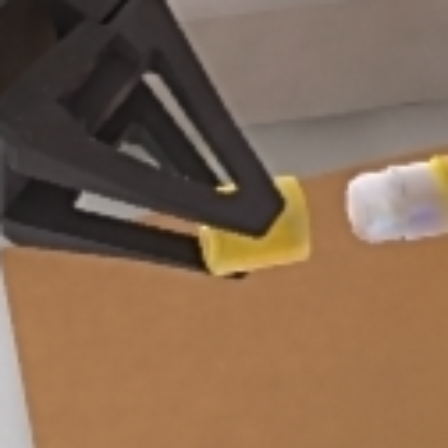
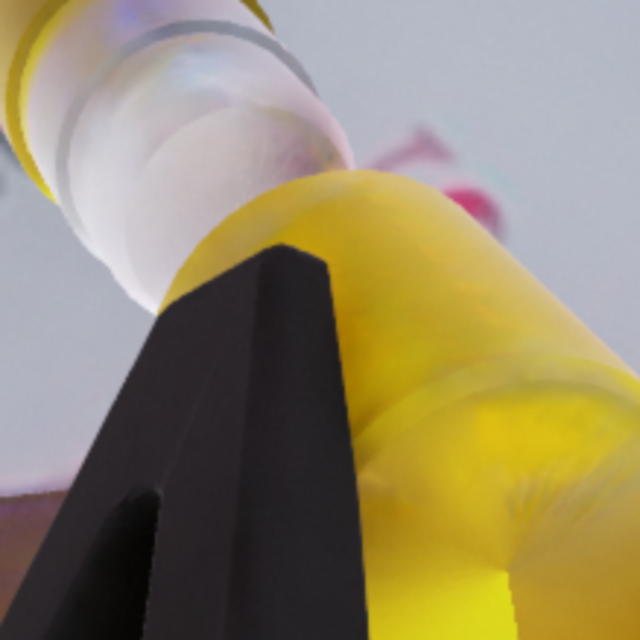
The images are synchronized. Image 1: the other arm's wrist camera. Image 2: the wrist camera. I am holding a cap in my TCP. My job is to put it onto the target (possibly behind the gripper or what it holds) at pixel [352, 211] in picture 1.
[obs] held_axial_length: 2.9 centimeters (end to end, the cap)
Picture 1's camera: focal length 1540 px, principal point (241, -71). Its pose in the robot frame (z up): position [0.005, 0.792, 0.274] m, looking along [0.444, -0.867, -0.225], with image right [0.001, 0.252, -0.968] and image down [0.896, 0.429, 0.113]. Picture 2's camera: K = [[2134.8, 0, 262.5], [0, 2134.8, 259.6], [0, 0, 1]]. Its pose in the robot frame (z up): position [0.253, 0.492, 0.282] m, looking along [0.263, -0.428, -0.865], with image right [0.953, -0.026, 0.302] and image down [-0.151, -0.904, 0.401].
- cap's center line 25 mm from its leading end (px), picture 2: (478, 534)
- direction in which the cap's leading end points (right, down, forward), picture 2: [-0.31, -0.39, 0.87]
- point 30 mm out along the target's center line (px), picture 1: (258, 226)
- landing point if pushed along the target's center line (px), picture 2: (257, 249)
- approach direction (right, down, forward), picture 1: [0.97, -0.11, 0.23]
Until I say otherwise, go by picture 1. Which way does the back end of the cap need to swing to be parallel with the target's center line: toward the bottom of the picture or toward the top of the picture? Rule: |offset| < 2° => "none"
none
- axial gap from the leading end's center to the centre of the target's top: 17 mm
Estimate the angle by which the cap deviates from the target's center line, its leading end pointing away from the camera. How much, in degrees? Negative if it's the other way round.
0
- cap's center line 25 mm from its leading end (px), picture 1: (219, 231)
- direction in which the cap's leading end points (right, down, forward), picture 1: [0.97, -0.12, 0.23]
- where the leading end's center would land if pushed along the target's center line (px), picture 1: (350, 209)
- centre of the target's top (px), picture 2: (246, 226)
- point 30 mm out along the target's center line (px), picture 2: (390, 415)
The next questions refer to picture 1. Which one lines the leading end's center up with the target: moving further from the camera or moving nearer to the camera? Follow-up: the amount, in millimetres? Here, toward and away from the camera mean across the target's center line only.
nearer, 2 mm
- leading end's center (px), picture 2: (331, 347)
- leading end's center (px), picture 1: (298, 217)
